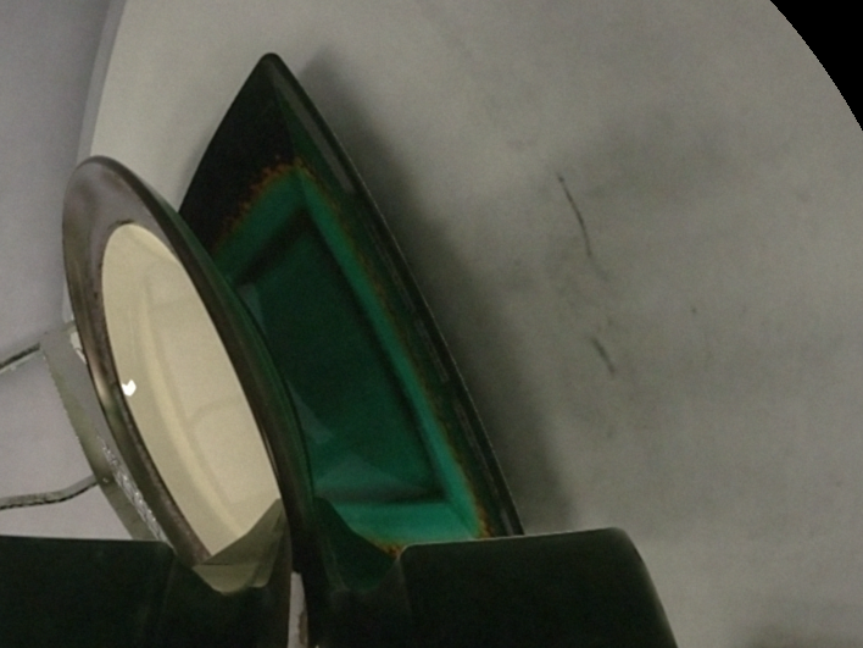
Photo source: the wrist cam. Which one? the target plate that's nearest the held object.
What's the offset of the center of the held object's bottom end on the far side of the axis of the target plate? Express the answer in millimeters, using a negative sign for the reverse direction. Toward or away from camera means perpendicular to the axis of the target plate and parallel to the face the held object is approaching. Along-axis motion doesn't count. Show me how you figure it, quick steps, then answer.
Leading end at [211, 409], target plate at [284, 411]
Gap along the axis ≈ 28.6 mm
Pushed straight in, it lands at [262, 383]
Its miss has a component of 6.1 px away from the camera
Scale that way ≈ 1.01 px/mm
Offset = 6.1 / 1.01 = 6.0 mm
Answer: 6.0
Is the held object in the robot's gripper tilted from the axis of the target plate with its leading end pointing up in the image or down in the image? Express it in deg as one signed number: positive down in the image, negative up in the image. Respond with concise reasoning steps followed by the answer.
Leading end at [211, 409]
30 mm back along its center line: [150, 435]
If it were straight, that would be at [152, 439]
The difference has a component of 4.7 px up in the image
At about 2.36 px/mm, that's 4.7 / 2.36 = 2.0 mm
Its rear end leans asin(2.0 / 30) = 4° that way, so its leading end points down in the image
Answer: 4
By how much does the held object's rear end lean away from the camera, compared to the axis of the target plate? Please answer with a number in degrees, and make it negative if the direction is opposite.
1
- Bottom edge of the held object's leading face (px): [279, 555]
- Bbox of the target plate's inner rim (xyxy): [152, 92, 525, 618]
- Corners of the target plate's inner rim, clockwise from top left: [282, 92], [525, 618], [284, 560], [152, 304]
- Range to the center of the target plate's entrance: 21.0 cm
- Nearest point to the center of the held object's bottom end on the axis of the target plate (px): [233, 439]
